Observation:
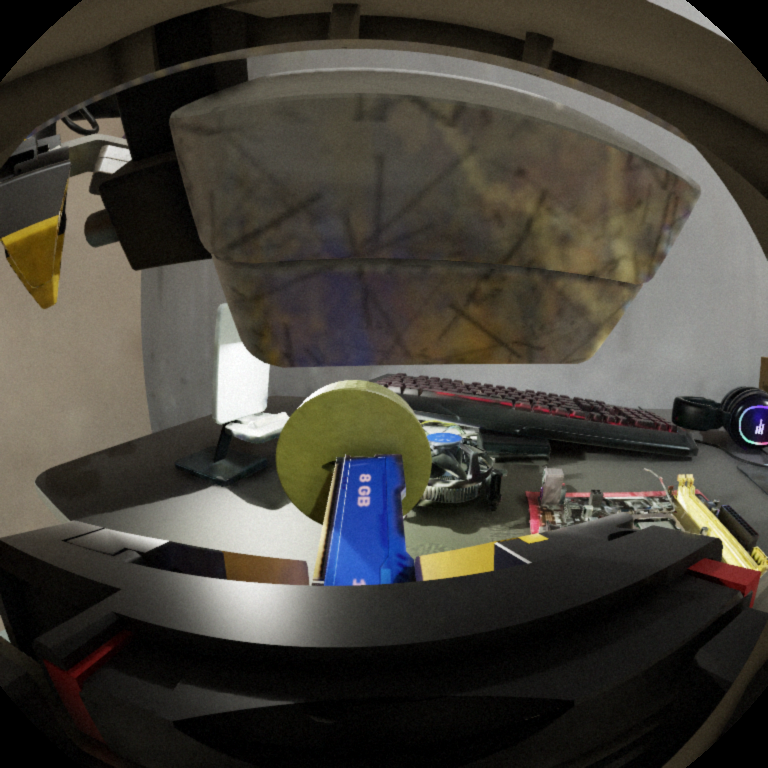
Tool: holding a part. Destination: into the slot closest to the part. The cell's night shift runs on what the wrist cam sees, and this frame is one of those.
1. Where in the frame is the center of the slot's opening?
(352, 466)

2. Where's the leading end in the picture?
(368, 458)

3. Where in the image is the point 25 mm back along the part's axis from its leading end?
(367, 487)

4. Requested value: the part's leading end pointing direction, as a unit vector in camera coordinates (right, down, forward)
[-0.01, -0.33, 0.95]

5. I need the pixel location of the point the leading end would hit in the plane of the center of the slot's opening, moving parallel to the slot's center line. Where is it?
(368, 454)

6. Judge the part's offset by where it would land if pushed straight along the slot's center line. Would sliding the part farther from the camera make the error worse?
No

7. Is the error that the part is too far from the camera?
No

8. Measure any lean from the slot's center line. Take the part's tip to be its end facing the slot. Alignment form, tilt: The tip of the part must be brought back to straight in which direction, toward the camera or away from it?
The tip must be brought back 10° away from the camera.

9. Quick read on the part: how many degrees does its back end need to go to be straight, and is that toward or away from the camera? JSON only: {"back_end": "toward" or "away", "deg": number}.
{"back_end": "toward", "deg": 10}

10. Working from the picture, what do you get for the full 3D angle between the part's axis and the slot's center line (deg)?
10
